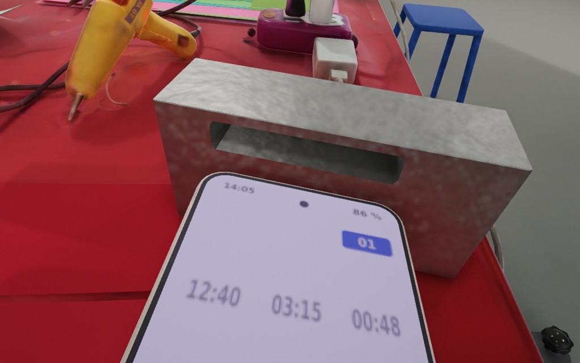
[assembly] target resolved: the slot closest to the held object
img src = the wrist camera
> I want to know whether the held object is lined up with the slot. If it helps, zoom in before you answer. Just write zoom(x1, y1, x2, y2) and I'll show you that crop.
zoom(100, 0, 440, 340)
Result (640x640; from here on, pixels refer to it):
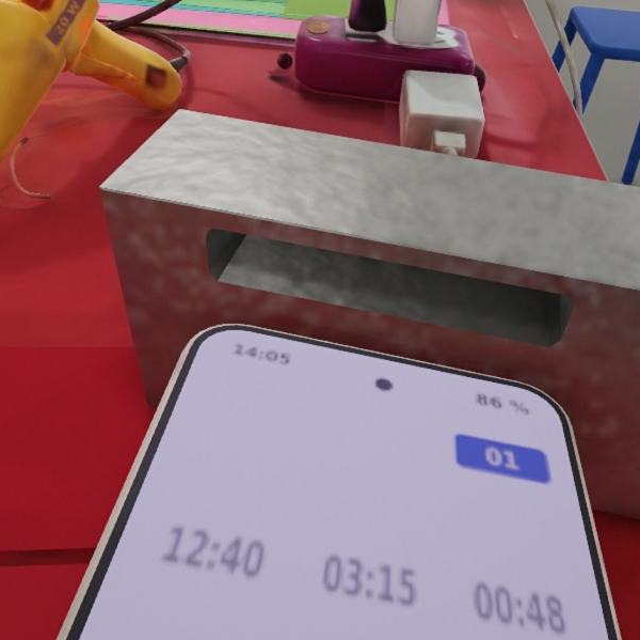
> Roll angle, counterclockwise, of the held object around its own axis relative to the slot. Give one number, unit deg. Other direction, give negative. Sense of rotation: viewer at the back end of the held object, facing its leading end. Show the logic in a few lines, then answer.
Across its leading end, its midline runs from [222, 334] to [533, 398]
Matched to the slot, that would run from [222, 349] to [539, 385]
So it's rolled about 7° clockwise
So: -7
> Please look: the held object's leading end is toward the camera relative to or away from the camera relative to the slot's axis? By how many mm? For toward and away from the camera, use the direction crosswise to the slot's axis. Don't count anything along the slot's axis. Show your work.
Leading end at [380, 367], slot at [381, 287]
Gap along the axis ≈ 19.1 mm
Pushed straight in, it lands at [396, 311]
Its miss has a component of 18.5 px away from the camera
Scale that way ≈ 3.34 px/mm
Offset = 18.5 / 3.34 = 5.5 mm
So: Away, 5.5 mm
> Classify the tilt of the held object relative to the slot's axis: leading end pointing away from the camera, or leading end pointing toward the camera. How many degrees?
Away, 4 deg
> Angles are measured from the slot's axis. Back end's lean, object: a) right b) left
a
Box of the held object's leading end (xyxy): [220, 316, 542, 413]
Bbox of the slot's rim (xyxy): [204, 226, 577, 348]
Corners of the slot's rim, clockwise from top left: [204, 226], [577, 297], [557, 348], [209, 279]
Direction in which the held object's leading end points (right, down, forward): [0.08, -0.64, 0.77]
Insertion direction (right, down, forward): [0.22, -0.66, 0.72]
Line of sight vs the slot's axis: 39 deg
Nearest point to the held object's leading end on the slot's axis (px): [364, 342]
